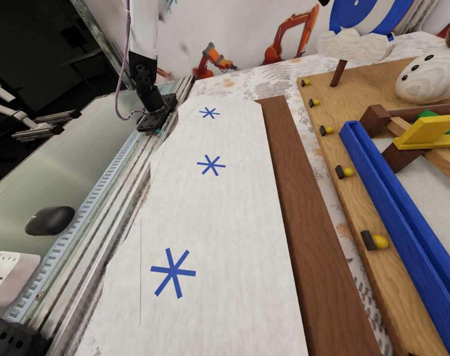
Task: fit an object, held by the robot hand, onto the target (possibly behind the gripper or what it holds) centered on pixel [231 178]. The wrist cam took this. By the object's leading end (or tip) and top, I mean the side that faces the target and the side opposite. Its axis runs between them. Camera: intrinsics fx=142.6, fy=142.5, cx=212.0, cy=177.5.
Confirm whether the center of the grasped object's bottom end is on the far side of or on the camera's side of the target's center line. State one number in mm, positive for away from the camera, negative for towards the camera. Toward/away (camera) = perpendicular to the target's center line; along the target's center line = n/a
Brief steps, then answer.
Leading end at (211, 167), target at (231, 178)
Gap along the axis ≈ 22.7 mm
Pushed straight on, it lands at (216, 179)
Its miss has a component of 2.8 px away from the camera
Scale that way ≈ 0.68 px/mm
Offset = 2.8 / 0.68 = 4.1 mm
Final answer: 4.1
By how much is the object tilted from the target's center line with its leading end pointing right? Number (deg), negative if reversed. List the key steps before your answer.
Leading end at (211, 167)
10 mm back along its center line: (212, 161)
If it were straight, that would be at (209, 161)
The difference has a component of 2.8 px right
At about 0.98 px/mm, that's 2.8 / 0.98 = 2.9 mm
Its top leans asin(2.9 / 10) = 17° that way, so its leading end points left
Final answer: -17
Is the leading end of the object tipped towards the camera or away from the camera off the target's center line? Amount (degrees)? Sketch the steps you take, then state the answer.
Leading end at (211, 167)
10 mm back along its center line: (212, 161)
If it were straight, that would be at (209, 161)
The difference has a component of 0.6 px towards the camera
At about 0.71 px/mm, that's 0.6 / 0.71 = 0.8 mm
Its top leans asin(0.8 / 10) = 5° that way, so its leading end points away from the camera
Final answer: 5° away
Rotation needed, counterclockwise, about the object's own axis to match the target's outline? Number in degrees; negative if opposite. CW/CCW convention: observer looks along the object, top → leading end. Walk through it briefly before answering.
Across its leading end, its midline runs from (151, 160) to (271, 175)
Matched to the target, that would run from (151, 160) to (271, 175)
So it's rolled about 0°
Final answer: 0
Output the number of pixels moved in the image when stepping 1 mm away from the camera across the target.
0.7
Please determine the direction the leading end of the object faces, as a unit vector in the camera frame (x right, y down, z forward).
[-0.07, 0.56, 0.82]
